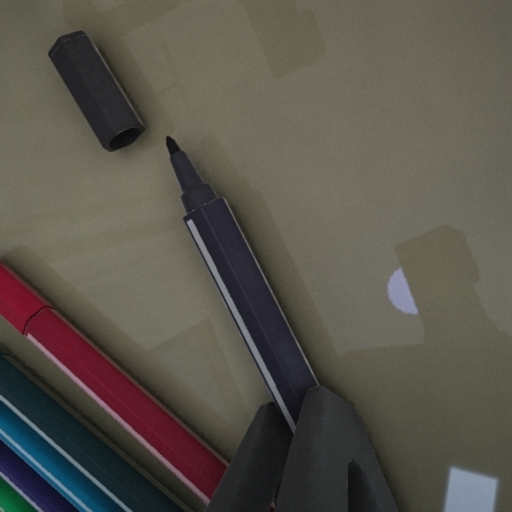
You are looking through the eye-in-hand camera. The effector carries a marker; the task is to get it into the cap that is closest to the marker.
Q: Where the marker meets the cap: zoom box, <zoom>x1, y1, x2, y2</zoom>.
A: <zoom>60, 0, 330, 270</zoom>
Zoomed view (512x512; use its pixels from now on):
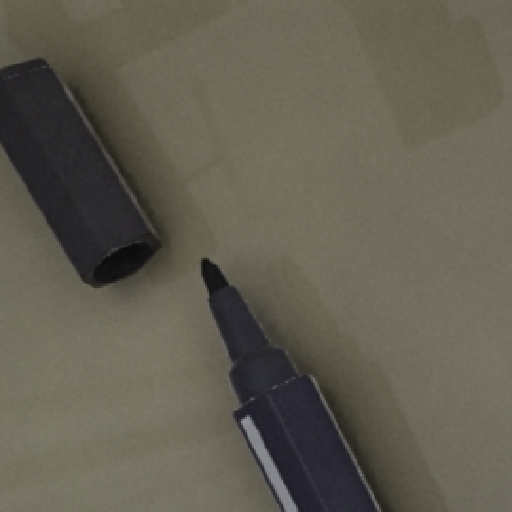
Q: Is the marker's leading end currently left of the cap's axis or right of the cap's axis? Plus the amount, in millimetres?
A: 8.4 mm right
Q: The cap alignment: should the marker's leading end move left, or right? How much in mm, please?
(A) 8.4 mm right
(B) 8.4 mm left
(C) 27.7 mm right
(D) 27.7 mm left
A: B
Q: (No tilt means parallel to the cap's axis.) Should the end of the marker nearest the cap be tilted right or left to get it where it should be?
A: left
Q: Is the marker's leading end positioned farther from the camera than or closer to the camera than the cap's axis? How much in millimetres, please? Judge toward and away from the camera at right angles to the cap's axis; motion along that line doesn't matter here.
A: 8.6 mm closer
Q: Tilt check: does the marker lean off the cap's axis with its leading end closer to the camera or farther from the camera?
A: Closer
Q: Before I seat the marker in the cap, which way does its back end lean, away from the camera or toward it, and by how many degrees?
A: Away from the camera, by 5 degrees.
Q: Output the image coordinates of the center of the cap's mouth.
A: [122, 262]
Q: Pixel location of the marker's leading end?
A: [202, 257]
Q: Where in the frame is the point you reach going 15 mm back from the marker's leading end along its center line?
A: [262, 374]
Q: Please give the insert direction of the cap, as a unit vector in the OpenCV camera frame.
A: [-0.52, -0.85, 0.08]
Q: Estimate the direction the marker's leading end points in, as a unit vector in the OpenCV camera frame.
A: [-0.45, -0.89, 0.01]
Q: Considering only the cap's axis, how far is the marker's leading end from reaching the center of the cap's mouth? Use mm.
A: 7.6 mm
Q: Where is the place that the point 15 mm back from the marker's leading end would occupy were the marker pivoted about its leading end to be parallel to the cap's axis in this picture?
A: [270, 367]
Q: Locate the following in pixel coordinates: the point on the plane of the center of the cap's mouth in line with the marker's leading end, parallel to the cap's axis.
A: [169, 202]
